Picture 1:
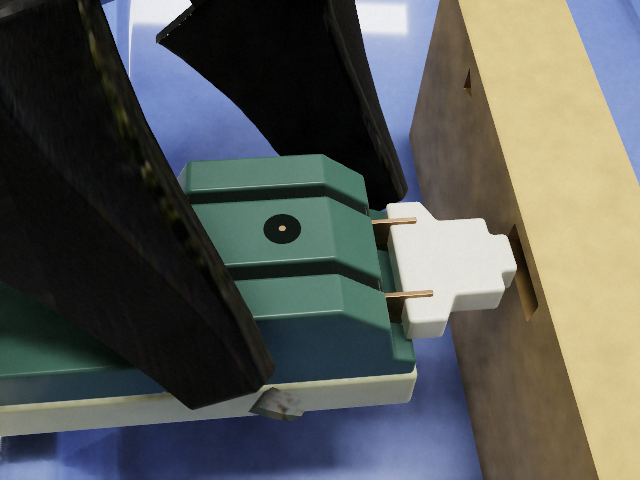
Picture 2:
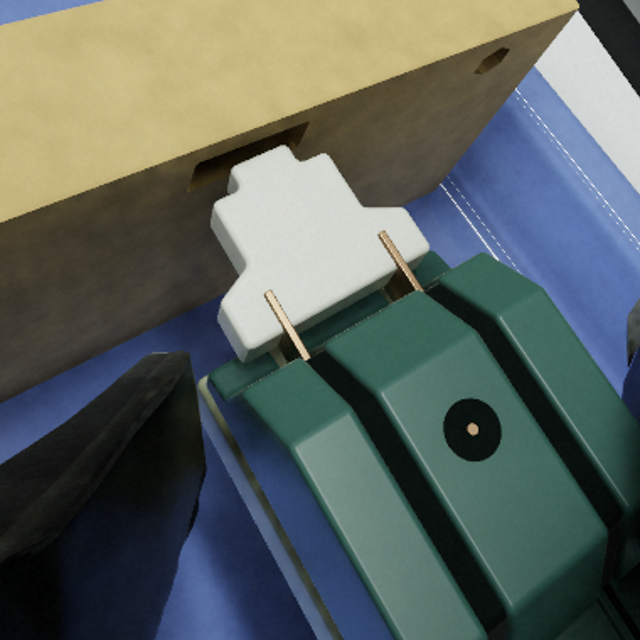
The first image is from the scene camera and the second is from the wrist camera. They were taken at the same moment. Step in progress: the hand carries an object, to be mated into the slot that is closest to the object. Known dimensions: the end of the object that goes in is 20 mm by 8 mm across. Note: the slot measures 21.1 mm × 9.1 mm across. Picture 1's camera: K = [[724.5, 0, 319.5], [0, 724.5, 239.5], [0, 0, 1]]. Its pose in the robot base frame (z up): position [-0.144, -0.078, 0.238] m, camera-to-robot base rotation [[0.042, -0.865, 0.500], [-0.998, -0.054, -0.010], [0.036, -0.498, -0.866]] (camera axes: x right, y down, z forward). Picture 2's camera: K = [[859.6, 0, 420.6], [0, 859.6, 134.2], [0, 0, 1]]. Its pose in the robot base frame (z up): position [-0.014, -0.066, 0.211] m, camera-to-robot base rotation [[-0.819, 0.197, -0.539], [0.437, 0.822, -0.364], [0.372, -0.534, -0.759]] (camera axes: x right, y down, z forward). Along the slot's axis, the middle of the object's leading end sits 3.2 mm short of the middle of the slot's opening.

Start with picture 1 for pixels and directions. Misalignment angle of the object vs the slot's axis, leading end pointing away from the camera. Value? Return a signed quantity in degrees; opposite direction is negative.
0
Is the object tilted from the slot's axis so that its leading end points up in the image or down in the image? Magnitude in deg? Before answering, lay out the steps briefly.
Leading end at (508,261)
50 mm back along its center line: (287,276)
If it were straight, that would be at (287,279)
The difference has a component of 3.5 px up in the image
At about 4.56 px/mm, that's 3.5 / 4.56 = 0.8 mm
Its rear end leans asin(0.8 / 50) = 1° that way, so its leading end points down in the image
Answer: 1 deg down
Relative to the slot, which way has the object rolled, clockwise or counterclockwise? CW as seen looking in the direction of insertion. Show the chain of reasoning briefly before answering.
Across its leading end, its midline runs from (503,243) to (514,279)
Matched to the slot, that would run from (504,241) to (513,280)
So it's rolled about 7° counterclockwise
Answer: Counterclockwise
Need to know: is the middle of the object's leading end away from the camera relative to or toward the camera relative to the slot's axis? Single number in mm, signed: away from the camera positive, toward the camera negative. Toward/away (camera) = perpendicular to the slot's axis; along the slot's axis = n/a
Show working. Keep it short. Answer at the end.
Picture 1: leading end at (508,261), slot at (520,272)
Picture 2: leading end at (255,165), slot at (249,155)
Let g be the gap along the axis, d the offset away from picture 1's camera, and s the offset downward in picture 1
s ≈ -2.7 mm
In picture 1 it looks 2.3 mm out along the axis: 0.94 g + 0.34 d = 2.3
In picture 2 it looks -0.1 mm across the axis (right is positive): -0.8 d + 0.6 s = -0.1
Solving: g = 3.1 mm, d = -1.9 mm
Answer: -1.9
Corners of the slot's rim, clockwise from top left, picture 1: (514,222), (538,305), (526,322), (504,242)
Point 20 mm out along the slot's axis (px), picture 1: (434,279)
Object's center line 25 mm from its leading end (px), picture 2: (337,299)
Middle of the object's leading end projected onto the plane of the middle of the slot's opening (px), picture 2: (245,149)
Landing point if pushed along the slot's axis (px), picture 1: (522,259)
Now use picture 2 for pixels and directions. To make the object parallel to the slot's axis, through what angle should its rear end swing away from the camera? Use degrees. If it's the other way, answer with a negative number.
0
